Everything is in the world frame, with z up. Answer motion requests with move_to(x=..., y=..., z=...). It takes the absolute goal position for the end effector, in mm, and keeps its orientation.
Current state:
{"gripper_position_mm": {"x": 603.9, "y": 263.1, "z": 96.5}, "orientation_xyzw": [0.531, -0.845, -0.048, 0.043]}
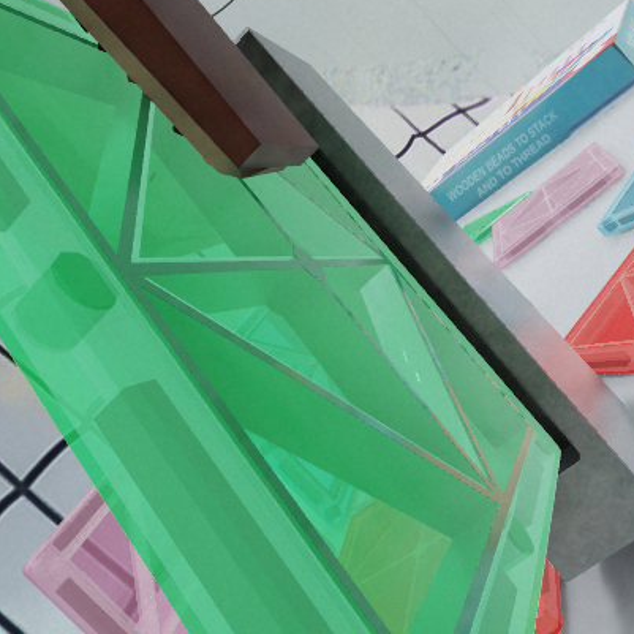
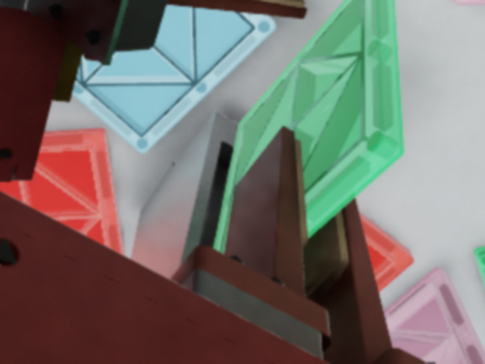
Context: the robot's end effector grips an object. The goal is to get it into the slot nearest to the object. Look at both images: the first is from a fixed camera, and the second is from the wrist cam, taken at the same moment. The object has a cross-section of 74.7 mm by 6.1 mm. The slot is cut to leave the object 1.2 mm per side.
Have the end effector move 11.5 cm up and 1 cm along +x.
move_to(x=613.9, y=263.1, z=211.5)
